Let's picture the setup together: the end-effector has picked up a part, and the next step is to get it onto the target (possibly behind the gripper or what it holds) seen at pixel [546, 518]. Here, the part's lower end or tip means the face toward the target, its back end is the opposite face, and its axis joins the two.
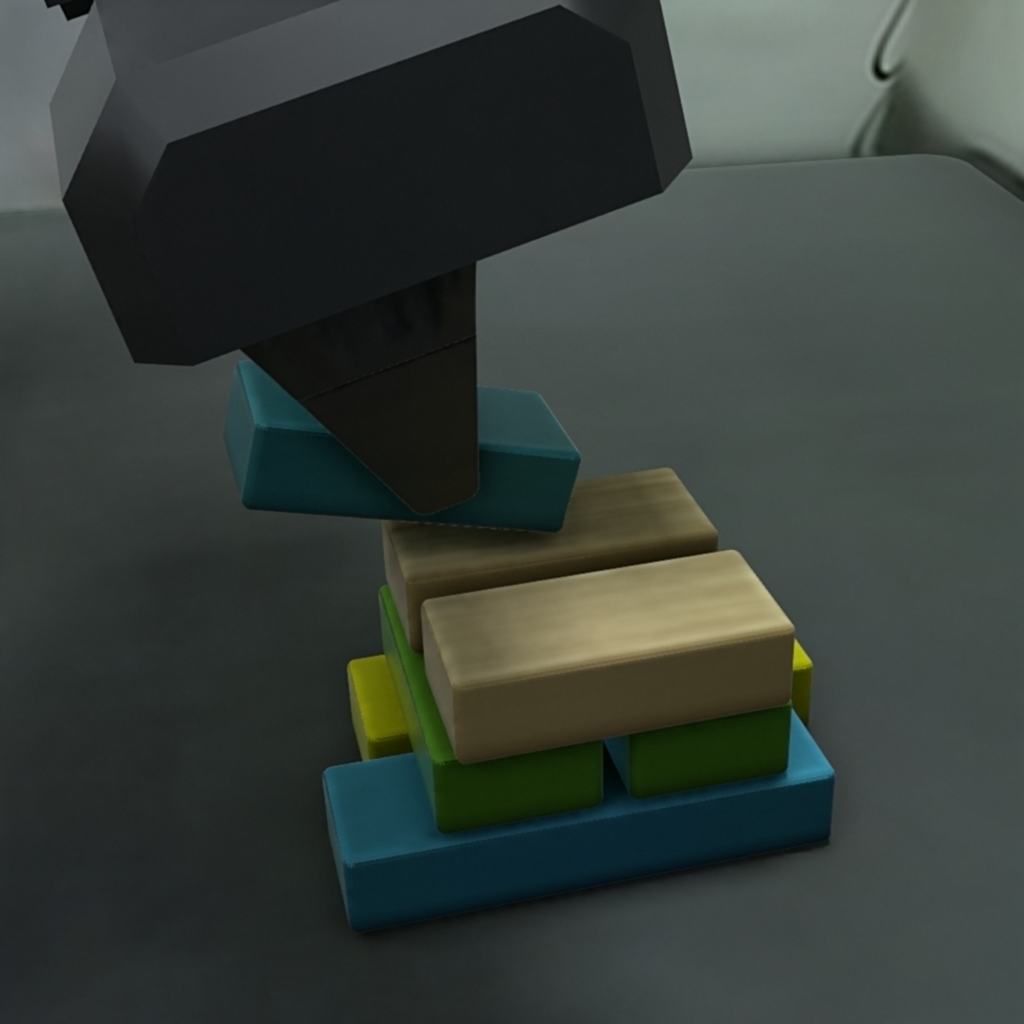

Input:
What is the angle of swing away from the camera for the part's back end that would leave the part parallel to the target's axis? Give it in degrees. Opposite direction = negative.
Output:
-2.4

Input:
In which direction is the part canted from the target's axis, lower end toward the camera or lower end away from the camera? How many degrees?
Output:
toward, 2.4 degrees

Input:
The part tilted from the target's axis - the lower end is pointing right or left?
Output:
left

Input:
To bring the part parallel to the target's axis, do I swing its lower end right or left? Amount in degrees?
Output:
right, 15.4 degrees

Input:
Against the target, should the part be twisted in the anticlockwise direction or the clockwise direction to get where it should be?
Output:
clockwise

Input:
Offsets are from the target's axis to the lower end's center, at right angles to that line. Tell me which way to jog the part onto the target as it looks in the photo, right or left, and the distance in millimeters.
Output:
Right, 26.9 millimeters

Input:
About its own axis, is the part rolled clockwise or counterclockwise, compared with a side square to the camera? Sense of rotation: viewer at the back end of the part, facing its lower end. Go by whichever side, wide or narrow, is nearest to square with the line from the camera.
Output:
counterclockwise

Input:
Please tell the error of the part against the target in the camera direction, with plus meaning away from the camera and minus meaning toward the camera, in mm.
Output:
-3.1 mm

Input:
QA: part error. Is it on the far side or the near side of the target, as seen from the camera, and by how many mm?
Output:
Near side, 3.1 mm

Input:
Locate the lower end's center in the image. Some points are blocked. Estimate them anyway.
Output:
(391, 488)

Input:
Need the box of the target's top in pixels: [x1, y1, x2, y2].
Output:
[378, 462, 722, 581]

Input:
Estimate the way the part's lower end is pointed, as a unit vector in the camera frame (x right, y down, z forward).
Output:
[-0.23, 0.87, 0.43]

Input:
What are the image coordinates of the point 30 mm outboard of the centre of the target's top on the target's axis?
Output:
(542, 363)

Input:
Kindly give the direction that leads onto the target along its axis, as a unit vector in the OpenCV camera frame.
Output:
[0.03, 0.87, 0.49]

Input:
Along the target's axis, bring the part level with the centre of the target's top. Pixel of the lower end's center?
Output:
(394, 535)
